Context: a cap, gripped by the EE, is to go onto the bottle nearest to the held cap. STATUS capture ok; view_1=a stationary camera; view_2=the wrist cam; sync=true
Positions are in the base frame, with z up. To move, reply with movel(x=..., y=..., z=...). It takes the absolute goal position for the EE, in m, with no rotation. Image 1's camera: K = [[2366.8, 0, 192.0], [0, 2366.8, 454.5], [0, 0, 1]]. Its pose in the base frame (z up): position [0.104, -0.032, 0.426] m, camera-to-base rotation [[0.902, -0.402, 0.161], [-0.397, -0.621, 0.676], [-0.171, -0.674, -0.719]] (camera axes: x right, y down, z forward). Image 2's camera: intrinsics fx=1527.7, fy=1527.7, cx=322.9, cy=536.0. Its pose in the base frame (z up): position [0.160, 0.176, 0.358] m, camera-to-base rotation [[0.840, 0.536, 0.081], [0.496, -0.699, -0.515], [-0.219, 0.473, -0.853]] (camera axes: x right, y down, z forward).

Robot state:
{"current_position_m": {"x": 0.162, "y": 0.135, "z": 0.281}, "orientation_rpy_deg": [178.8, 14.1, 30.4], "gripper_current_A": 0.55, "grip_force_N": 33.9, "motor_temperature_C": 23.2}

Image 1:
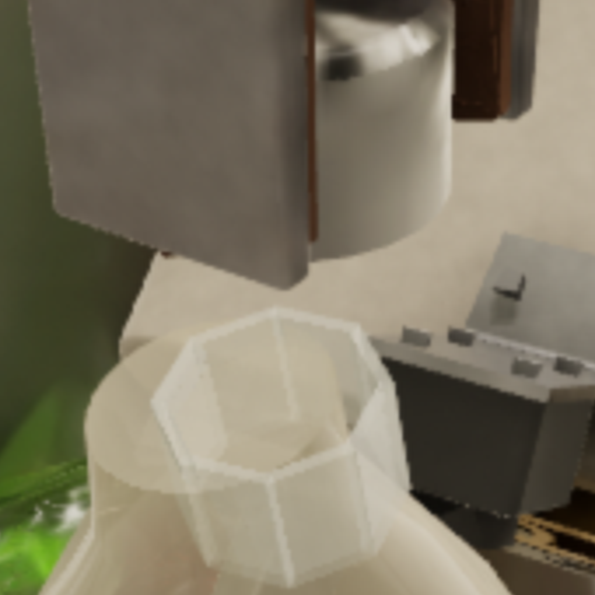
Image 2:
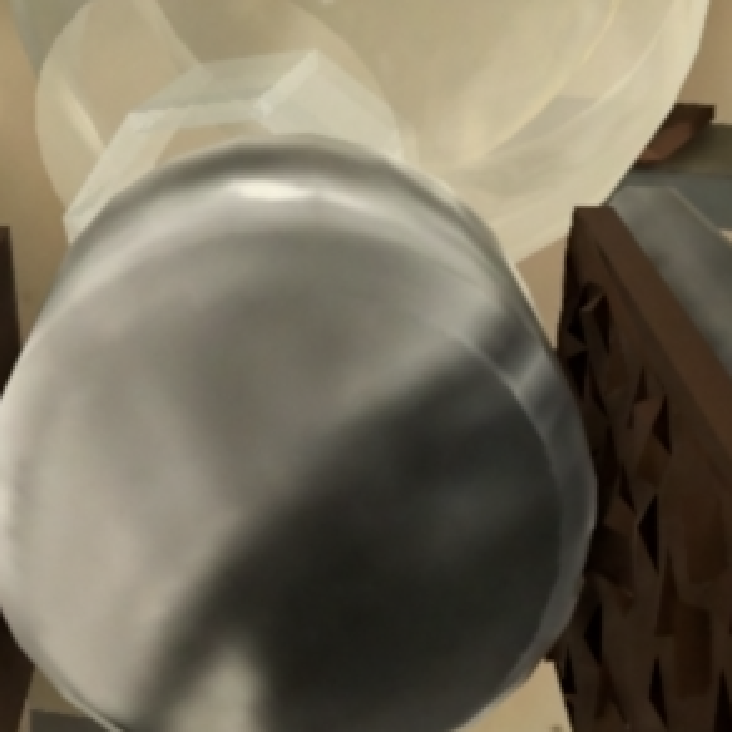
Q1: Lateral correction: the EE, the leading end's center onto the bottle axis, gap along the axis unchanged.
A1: movel(x=0.154, y=0.130, z=0.281)
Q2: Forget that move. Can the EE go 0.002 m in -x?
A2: movel(x=0.160, y=0.135, z=0.281)
